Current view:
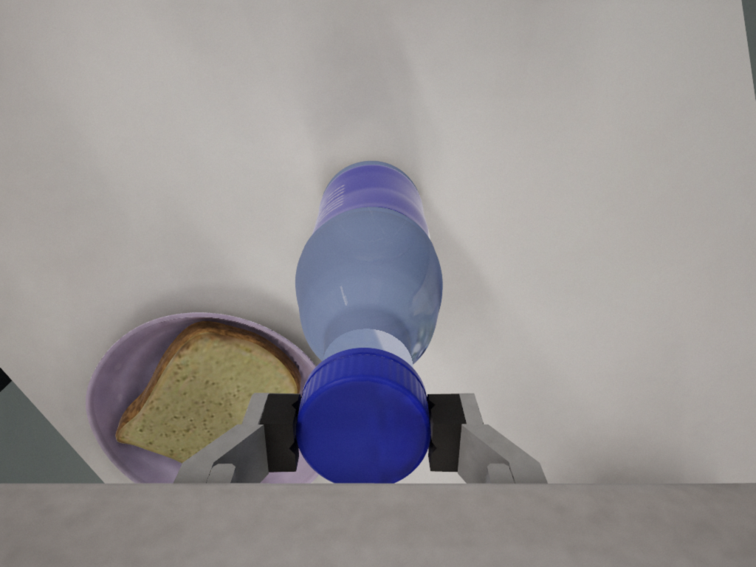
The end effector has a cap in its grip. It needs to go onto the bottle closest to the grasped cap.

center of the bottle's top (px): [368, 367]
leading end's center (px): [364, 403]
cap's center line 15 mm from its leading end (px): [363, 430]
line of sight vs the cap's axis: 31°
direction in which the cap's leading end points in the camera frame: [0.00, -0.32, 0.95]
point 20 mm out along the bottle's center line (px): [368, 400]
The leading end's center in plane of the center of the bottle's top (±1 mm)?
no
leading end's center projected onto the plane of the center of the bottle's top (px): [365, 352]
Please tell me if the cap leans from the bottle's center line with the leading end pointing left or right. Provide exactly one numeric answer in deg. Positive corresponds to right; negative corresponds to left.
1
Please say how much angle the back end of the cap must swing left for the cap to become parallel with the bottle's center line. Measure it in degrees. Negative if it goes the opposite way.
-1
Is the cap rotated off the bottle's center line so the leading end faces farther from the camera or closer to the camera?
farther
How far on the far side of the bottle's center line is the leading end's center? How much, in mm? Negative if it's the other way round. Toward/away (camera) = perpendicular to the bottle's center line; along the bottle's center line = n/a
-7
